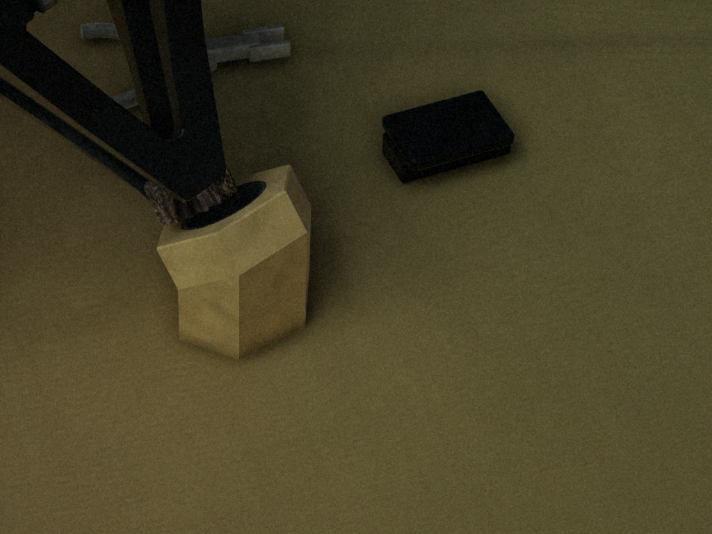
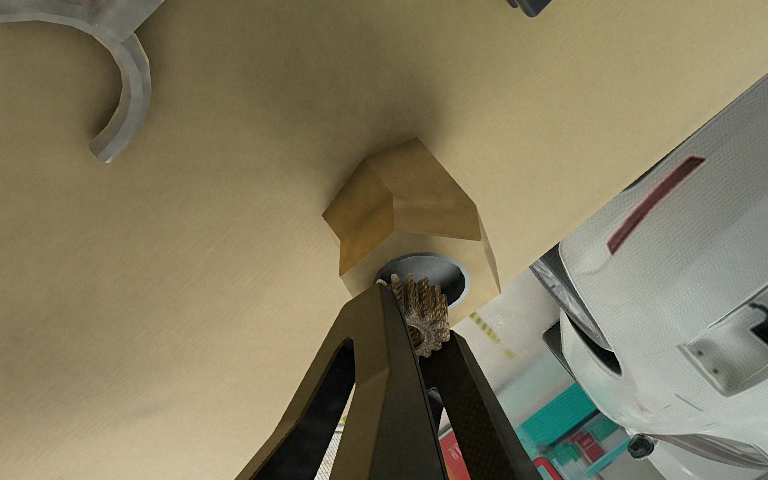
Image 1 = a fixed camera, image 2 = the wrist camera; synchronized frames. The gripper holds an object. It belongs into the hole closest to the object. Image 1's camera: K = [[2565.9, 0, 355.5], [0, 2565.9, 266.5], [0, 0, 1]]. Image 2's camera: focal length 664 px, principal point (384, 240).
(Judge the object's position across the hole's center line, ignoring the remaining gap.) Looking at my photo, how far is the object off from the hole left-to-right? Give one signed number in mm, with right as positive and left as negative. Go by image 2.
-4.4 mm
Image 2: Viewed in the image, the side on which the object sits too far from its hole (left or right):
Left
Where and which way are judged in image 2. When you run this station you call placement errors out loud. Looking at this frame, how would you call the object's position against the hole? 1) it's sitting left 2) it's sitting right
1
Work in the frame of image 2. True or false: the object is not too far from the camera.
False
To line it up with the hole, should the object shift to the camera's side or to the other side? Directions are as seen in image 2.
the camera's side
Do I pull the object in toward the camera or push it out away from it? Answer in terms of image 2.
Pull it in toward the camera, 3.3 mm.
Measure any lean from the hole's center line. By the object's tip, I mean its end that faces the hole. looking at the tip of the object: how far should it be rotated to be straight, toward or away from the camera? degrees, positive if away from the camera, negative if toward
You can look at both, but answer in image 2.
-5°
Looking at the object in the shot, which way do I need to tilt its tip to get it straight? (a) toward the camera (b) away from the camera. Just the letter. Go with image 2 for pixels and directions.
a
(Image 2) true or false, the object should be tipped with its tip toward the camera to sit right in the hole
true
